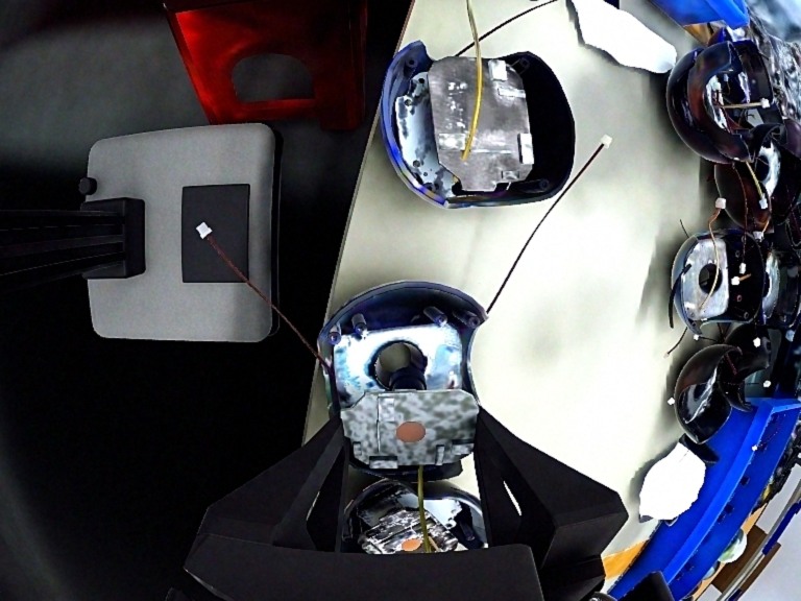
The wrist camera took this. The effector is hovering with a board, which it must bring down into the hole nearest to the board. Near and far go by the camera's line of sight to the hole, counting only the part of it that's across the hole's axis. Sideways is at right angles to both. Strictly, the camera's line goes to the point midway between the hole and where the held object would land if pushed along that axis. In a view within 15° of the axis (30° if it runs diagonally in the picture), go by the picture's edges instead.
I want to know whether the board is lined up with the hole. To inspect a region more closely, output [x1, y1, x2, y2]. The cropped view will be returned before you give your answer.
[340, 340, 500, 500]
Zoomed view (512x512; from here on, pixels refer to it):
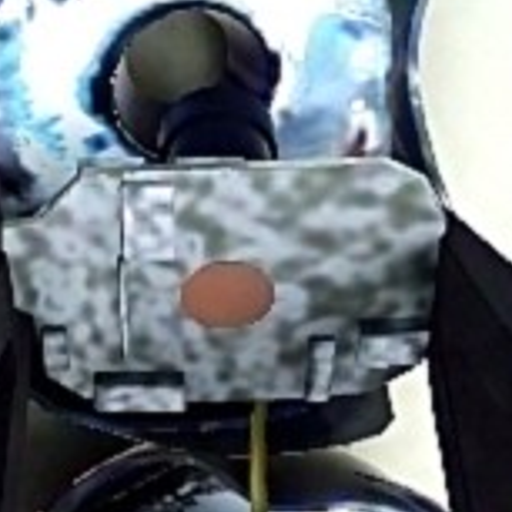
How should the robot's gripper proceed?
Tilt the board's rear end 14.0° right and 5.7° toward the camera, pivoting on its leading end. Shift the board 5.5 mm toward the camera. Then push it straight in.
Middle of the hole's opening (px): (194, 88)
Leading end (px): (217, 131)
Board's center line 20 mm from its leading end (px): (223, 223)
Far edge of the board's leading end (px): (240, 172)
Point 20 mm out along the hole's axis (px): (226, 147)
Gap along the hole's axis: 4.4 mm
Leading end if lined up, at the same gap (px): (201, 100)
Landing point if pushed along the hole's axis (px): (210, 119)
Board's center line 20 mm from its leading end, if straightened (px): (252, 196)
